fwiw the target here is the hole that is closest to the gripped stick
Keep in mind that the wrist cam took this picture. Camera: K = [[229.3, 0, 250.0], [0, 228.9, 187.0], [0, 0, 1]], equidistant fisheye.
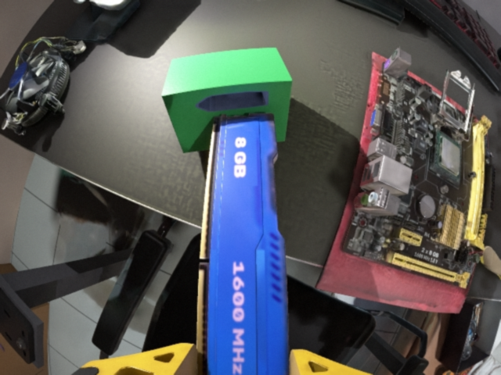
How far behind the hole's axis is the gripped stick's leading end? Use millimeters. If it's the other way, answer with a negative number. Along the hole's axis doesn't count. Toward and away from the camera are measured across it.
8.7

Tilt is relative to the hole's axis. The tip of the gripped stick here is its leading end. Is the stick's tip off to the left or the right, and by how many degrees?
The right, 7°

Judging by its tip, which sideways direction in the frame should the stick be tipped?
Left

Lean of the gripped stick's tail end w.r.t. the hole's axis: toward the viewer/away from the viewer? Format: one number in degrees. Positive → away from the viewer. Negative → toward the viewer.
1
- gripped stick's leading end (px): (243, 116)
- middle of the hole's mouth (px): (232, 101)
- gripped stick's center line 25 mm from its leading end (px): (242, 150)
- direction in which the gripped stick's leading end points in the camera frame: [-0.01, -0.87, 0.49]
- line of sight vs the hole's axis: 37°
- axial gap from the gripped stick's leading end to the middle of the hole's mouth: 3.7 mm
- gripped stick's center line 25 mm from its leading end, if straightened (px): (248, 149)
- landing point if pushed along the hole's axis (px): (242, 111)
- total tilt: 7°
